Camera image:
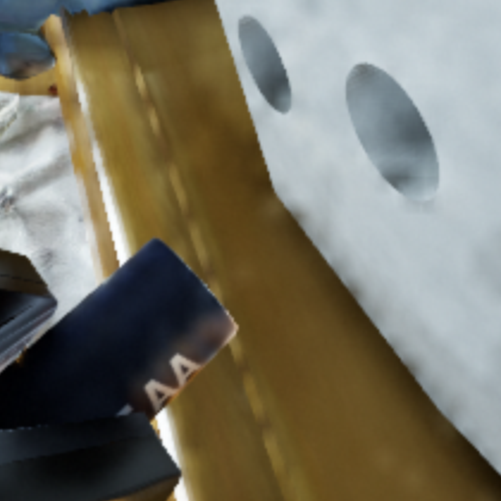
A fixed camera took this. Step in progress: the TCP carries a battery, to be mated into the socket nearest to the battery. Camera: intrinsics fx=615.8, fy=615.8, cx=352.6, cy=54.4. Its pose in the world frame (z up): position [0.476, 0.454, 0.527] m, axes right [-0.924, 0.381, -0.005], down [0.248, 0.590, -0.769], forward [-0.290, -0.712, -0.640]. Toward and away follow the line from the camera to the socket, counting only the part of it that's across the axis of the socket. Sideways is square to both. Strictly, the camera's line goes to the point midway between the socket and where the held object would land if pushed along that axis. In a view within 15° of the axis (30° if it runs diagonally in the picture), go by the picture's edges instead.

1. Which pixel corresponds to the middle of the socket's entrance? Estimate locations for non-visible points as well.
(388, 132)
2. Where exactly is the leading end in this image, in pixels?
(198, 280)
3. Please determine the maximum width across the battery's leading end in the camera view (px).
126 px
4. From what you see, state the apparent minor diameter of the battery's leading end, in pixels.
10 px
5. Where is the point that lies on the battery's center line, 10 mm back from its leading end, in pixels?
(123, 352)
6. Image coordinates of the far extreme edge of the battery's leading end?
(193, 281)
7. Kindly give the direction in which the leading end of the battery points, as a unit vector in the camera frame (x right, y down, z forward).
[0.67, -0.59, 0.46]
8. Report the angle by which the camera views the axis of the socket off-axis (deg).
64°
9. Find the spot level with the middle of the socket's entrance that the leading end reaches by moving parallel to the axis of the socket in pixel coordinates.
(399, 164)
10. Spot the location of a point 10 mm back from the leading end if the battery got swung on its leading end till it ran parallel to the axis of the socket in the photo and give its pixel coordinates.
(110, 331)
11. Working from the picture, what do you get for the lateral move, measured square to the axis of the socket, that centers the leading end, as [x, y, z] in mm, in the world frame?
[0.6, -2.5, 4.0]
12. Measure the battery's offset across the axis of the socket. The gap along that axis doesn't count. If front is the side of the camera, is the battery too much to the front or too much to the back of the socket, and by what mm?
Too much to the back, 2 mm.
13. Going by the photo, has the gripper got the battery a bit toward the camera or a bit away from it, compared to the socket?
A bit away from the camera, 2 mm.
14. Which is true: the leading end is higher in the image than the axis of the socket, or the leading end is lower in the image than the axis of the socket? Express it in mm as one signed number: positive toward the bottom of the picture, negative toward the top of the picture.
4
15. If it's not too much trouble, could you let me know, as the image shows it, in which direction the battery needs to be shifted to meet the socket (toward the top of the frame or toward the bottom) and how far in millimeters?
Toward the top of the frame, 4 mm
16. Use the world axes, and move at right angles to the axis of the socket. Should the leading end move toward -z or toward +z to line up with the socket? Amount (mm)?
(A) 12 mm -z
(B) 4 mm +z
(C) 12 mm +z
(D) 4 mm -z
B
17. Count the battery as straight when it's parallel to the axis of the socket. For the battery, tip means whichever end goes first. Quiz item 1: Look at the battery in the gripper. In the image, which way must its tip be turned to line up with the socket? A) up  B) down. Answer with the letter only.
B
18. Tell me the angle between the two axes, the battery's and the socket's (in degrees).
15°
